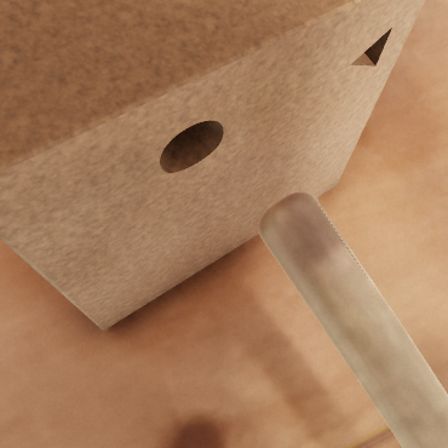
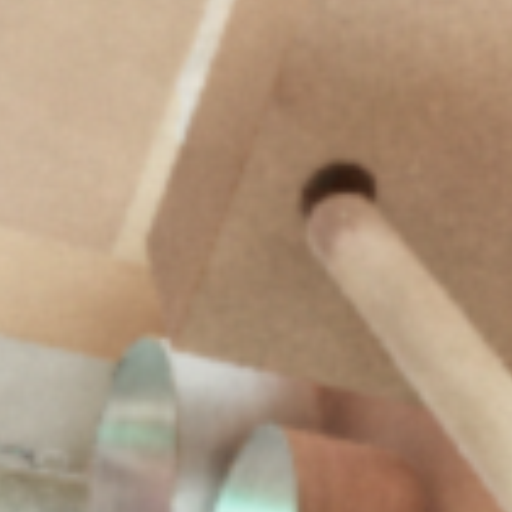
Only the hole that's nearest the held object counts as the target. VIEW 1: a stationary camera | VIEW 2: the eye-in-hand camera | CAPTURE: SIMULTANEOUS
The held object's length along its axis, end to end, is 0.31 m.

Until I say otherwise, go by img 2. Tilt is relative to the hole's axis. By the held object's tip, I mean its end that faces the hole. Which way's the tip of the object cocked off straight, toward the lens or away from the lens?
Toward

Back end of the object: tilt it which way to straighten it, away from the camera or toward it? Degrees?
Toward the camera, 6.9°

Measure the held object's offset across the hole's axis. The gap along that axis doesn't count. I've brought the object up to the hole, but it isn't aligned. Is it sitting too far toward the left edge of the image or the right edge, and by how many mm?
The left edge, 1.9 mm

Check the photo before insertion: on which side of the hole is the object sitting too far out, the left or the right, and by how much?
The left, 1.9 mm

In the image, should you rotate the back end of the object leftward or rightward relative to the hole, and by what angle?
Leftward, 8.0°

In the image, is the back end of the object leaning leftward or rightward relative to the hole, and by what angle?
Rightward, 8.0°

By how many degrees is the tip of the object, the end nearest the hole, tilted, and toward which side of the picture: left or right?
8.0° to the left

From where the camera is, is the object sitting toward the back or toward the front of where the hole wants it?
front
